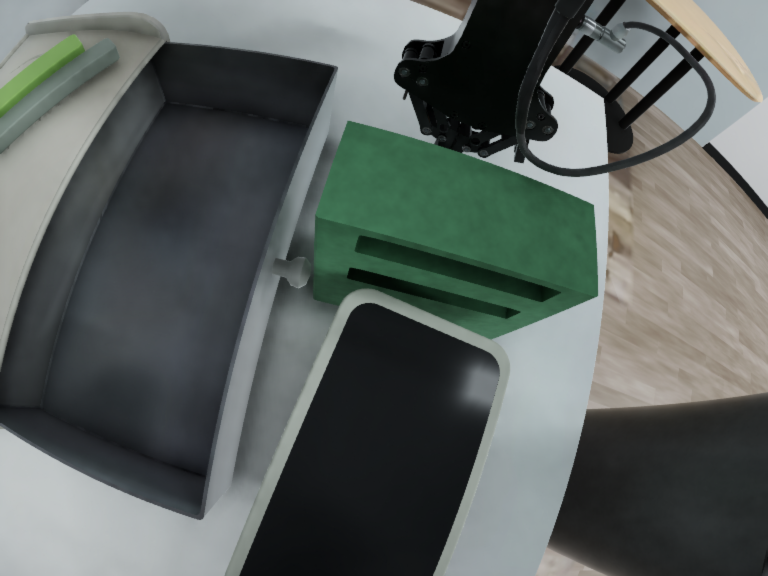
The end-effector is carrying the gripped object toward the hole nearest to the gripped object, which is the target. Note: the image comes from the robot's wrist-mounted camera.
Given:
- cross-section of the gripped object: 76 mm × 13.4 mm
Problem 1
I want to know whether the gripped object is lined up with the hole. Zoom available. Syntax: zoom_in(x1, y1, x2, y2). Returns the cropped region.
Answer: zoom_in(230, 146, 660, 576)
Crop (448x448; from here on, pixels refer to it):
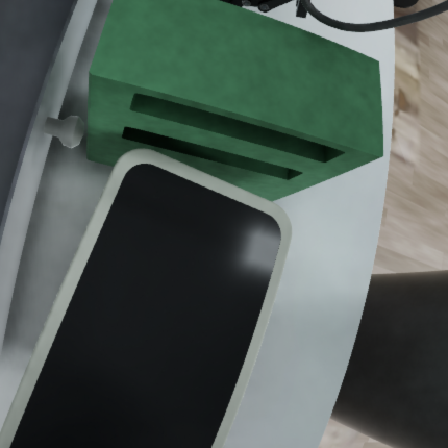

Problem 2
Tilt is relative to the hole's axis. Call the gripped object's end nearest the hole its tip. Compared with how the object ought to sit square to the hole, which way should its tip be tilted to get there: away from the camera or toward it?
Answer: Toward it

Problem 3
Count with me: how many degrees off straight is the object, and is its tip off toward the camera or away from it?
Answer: 8 degrees, away from the camera.

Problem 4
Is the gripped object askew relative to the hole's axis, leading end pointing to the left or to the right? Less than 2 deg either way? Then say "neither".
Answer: Right

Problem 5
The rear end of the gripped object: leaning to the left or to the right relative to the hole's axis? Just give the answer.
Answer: Left

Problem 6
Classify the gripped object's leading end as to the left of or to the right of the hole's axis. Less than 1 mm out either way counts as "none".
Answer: none
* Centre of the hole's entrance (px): [214, 155]
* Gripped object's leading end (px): [211, 181]
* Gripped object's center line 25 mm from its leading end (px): [191, 238]
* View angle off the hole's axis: 71 deg
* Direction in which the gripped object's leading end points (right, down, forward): [0.35, -0.84, 0.43]
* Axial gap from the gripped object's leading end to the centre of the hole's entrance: 11.3 mm
